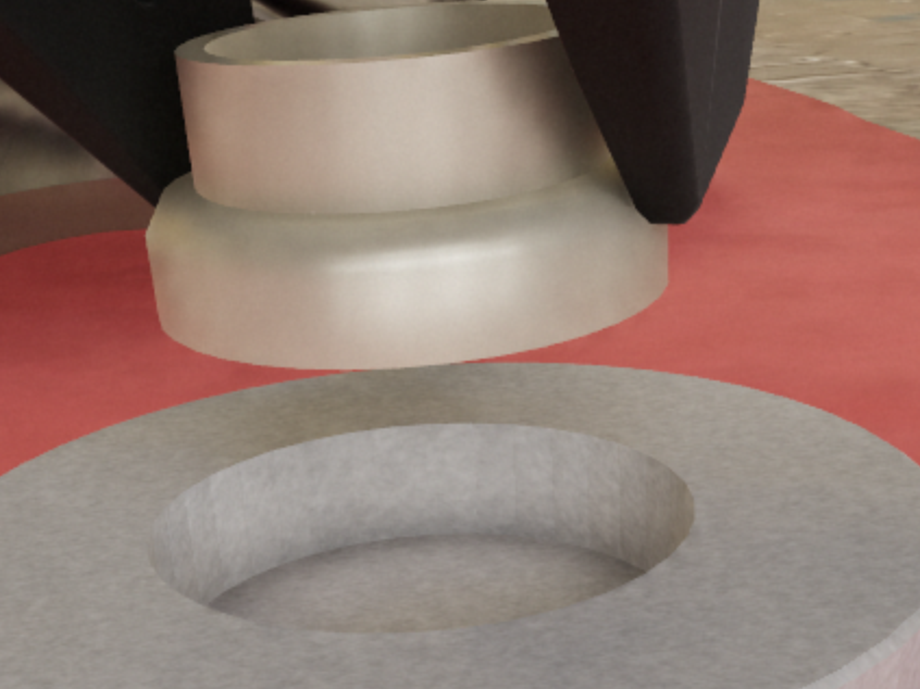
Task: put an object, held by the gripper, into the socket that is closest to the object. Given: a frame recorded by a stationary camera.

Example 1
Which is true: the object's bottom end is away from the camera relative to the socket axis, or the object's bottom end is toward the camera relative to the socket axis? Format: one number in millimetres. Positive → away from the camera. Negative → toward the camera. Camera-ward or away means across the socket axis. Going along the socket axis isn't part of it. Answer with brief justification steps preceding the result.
Bottom at (413, 288), socket at (419, 512)
Gap along the axis ≈ 17.1 mm
Pushed straight in, it lands at (428, 502)
Its miss has a component of 9.5 px away from the camera
Scale that way ≈ 4.64 px/mm
Offset = 9.5 / 4.64 = 2.0 mm
So: 2.0
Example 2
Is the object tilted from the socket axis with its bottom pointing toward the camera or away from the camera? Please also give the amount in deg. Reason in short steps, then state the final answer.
If it were straight, the object would be seen about 76° from end-on
It's seen about 75° from end-on
Its back end leans 76 - 75 = 1° toward the camera, so its bottom points away from the camera
So: away, 1°
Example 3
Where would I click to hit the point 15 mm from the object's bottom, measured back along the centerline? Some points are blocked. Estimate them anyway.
(395, 75)
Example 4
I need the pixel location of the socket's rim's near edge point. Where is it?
(427, 631)
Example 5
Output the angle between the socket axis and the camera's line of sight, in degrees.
68°
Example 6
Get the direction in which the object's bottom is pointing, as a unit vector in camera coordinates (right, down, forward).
[0.08, 0.87, 0.50]
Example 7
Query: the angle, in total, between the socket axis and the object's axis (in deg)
1°
